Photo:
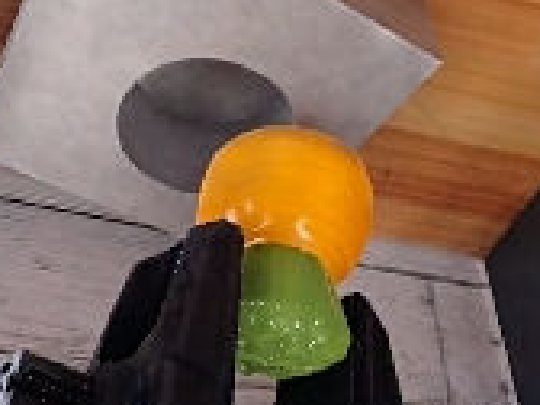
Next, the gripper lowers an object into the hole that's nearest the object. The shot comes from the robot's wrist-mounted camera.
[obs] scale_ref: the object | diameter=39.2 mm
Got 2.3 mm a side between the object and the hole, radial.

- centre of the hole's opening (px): [205, 132]
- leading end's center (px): [287, 174]
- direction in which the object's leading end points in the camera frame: [0.13, -0.80, 0.59]
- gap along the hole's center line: 9.5 mm
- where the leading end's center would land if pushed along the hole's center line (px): [286, 148]

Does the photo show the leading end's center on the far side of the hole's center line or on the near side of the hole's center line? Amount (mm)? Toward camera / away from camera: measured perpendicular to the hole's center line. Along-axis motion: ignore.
far side, 4.1 mm

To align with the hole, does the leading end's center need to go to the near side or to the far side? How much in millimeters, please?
near side, 4.1 mm

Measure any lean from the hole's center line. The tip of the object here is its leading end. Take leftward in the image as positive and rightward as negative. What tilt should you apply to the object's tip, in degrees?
4.2°

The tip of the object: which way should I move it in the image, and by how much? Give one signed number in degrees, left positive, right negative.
4.2°

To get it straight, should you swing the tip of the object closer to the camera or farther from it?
farther

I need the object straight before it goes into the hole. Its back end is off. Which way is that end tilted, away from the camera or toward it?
Away from the camera.
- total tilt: 6.8°
